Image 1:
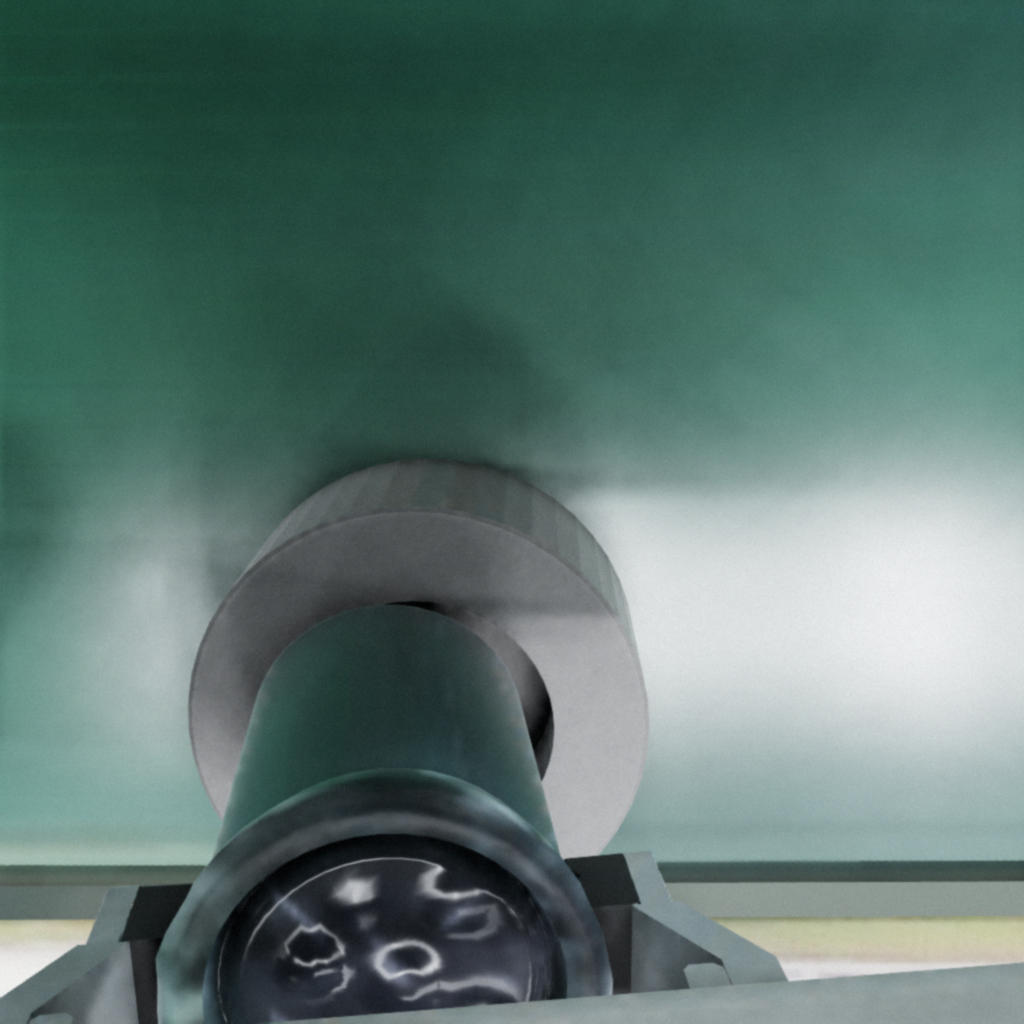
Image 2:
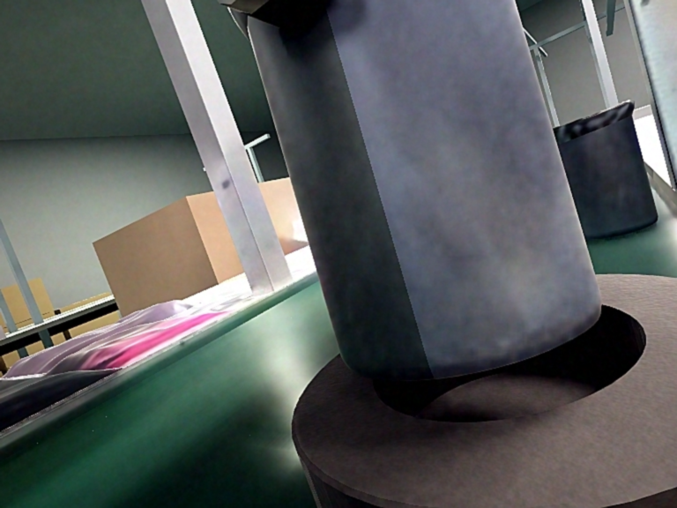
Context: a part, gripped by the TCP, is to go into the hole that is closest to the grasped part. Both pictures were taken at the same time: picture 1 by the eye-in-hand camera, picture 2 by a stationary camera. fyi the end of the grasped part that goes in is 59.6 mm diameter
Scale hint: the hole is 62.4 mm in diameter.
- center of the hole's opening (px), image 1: [417, 729]
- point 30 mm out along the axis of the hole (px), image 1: [403, 794]
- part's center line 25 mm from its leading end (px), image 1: [388, 777]
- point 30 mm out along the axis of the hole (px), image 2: [457, 233]

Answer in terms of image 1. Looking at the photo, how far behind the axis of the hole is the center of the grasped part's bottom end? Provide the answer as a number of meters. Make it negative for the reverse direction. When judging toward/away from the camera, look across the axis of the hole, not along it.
-0.0023

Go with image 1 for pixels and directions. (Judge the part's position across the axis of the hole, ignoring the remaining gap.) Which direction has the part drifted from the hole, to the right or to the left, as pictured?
It has drifted to the left.
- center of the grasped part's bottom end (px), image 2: [464, 336]

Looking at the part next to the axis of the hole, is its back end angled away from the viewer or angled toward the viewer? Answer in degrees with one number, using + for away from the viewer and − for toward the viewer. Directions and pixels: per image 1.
-3

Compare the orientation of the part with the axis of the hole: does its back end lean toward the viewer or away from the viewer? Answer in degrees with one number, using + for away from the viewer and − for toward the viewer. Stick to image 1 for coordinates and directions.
-3
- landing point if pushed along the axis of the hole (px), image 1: [391, 714]
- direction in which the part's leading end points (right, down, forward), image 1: [-0.10, -0.25, 0.96]
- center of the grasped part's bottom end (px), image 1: [388, 725]
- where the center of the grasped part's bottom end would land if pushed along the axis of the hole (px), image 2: [471, 359]
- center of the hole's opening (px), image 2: [493, 347]
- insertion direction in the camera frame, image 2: [0.32, 0.94, 0.10]
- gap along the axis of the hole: 0.0061 m

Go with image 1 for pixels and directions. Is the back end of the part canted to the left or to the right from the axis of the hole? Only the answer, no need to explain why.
right

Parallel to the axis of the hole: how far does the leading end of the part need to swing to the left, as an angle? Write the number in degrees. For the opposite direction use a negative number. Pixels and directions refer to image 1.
-6
